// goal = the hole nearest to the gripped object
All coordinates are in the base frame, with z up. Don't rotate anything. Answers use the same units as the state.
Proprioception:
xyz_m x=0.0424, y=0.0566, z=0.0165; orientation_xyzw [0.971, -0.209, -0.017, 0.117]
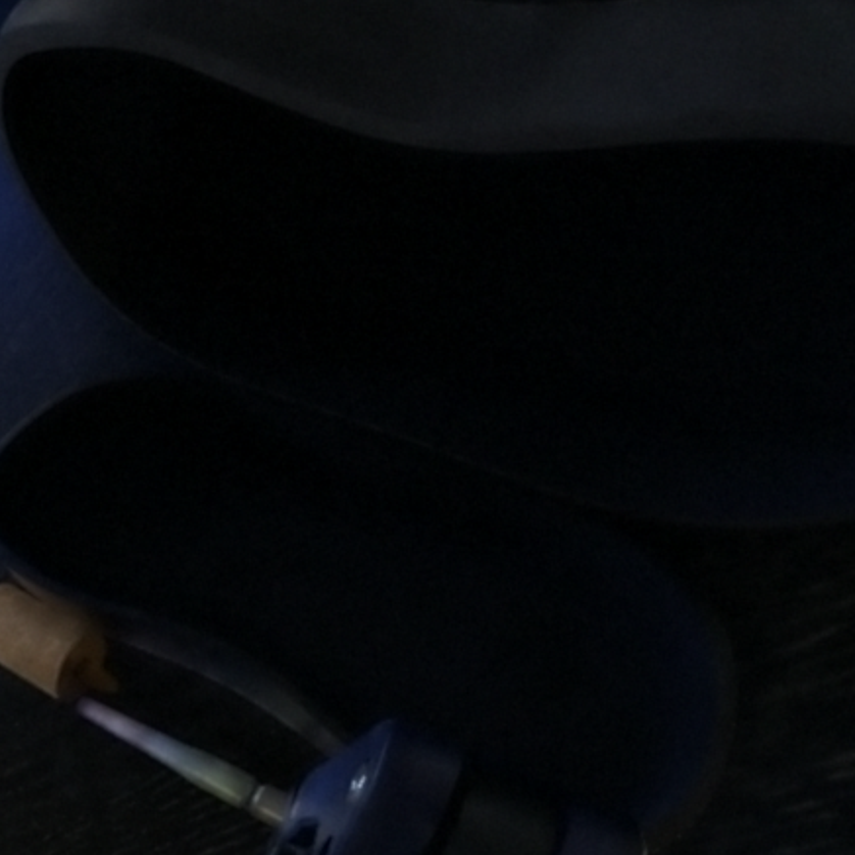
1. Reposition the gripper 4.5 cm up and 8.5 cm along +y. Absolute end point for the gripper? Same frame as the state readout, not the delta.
x=0.0424, y=0.1416, z=0.0615
